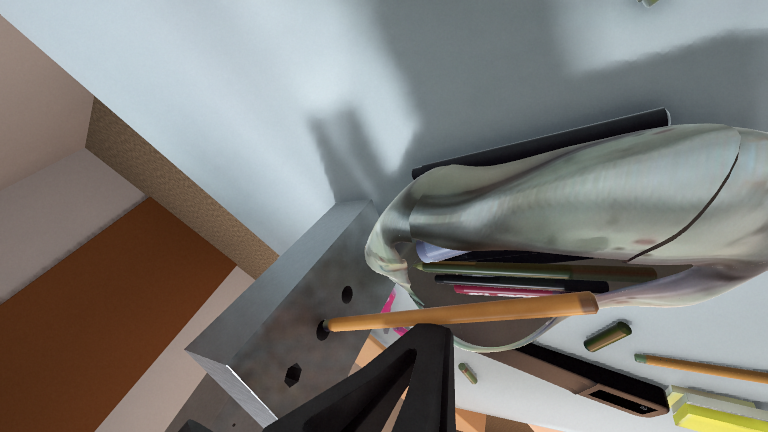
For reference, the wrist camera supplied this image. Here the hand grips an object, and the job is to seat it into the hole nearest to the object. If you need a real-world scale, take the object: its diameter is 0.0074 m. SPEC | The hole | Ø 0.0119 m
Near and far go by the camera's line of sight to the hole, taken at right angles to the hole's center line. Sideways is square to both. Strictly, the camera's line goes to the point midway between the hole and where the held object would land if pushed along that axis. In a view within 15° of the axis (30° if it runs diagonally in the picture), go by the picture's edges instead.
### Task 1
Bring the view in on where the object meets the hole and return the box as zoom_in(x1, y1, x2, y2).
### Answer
zoom_in(280, 270, 380, 370)
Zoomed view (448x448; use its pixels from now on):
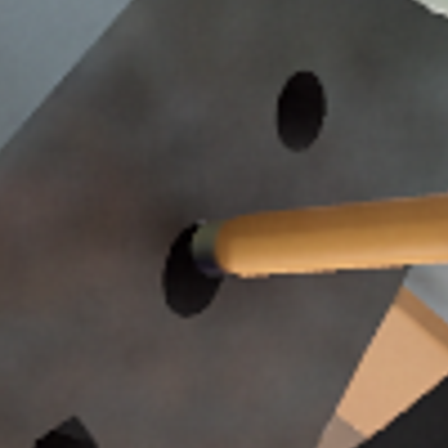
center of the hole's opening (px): (195, 269)
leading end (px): (204, 248)
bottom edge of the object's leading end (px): (201, 274)
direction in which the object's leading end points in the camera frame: [-0.78, 0.27, 0.56]
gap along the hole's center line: 1.0 mm
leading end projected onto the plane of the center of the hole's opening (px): (199, 247)

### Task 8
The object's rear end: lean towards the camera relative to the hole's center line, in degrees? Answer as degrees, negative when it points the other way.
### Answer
9

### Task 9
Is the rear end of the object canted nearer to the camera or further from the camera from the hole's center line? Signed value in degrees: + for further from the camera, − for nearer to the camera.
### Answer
-9

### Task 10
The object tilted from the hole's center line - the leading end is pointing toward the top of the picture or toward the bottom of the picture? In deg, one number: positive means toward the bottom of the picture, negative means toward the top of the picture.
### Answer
10

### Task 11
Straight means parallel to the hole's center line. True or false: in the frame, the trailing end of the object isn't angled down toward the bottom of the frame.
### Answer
True
